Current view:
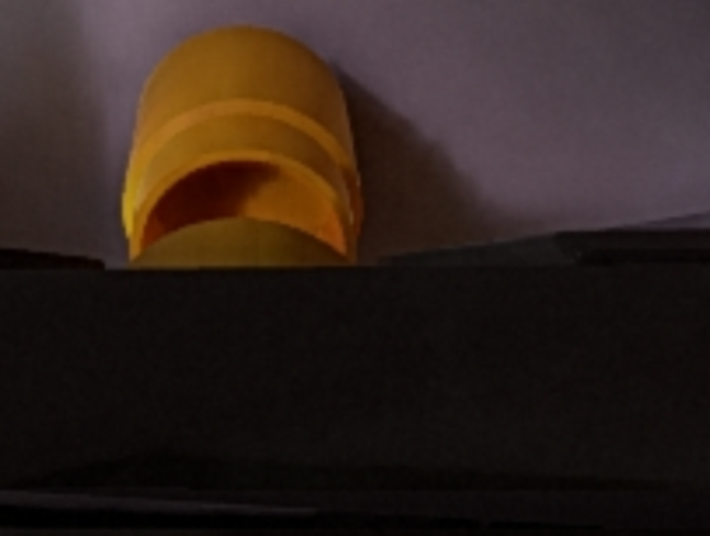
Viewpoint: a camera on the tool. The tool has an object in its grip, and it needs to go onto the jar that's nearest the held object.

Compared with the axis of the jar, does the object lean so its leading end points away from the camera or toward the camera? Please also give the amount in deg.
Away, 2 deg

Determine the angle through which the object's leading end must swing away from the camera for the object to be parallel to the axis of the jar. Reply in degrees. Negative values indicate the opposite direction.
-2
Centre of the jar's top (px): (242, 252)
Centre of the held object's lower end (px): (241, 354)
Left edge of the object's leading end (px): (92, 353)
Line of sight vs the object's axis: 30 deg
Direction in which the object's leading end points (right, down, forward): [0.05, -0.31, 0.95]
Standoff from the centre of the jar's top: 19.8 mm
